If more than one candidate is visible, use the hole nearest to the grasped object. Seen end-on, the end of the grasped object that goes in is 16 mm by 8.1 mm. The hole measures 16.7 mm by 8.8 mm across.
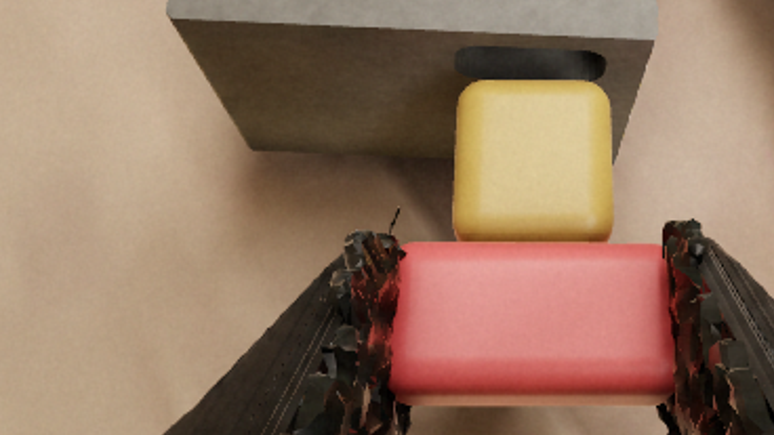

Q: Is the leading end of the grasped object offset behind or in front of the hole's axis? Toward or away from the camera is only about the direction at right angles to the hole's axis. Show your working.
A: Leading end at [533, 87], hole at [529, 65]
Gap along the axis ≈ 3.4 mm
Pushed straight in, it lands at [534, 58]
Its miss has a component of 6.8 px toward the viewer
Scale that way ≈ 3.82 px/mm
Offset = 6.8 / 3.82 = 1.8 mm
So: in front
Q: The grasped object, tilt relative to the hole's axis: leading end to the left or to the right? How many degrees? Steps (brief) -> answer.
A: Leading end at [533, 87]
30 mm back along its center line: [533, 374]
If it were straight, that would be at [524, 378]
The difference has a component of 9.1 px to the right
At about 10.66 px/mm, that's 9.1 / 10.66 = 0.9 mm
Its back end leans asin(0.9 / 30) = 2° that way, so its leading end points to the left
So: 2 degrees left
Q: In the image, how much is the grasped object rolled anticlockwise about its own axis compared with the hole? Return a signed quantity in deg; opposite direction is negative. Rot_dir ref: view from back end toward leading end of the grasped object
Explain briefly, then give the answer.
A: Across its leading end, its midline runs from [462, 87] to [604, 87]
Matched to the hole, that would run from [462, 86] to [604, 88]
So it's rolled about 2° anticlockwise
So: +2
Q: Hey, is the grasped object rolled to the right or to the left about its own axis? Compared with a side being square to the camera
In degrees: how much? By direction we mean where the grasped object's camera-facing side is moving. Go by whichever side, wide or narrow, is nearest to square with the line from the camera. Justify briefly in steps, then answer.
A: Across its leading end, its midline runs from [462, 87] to [604, 87]
Square to the camera, that would run from [462, 87] to [604, 87]
So it's rolled about 0°
So: 0 degrees
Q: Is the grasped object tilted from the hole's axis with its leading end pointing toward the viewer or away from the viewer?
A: away
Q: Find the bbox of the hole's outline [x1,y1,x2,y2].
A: [453, 45, 606, 82]
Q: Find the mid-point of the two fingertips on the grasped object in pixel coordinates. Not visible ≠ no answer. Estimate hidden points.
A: [532, 283]
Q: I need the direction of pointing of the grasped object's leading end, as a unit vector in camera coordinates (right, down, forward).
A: [-0.01, -0.88, 0.47]
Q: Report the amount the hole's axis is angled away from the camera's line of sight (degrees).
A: 66
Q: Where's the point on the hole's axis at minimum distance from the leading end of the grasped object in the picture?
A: [528, 93]
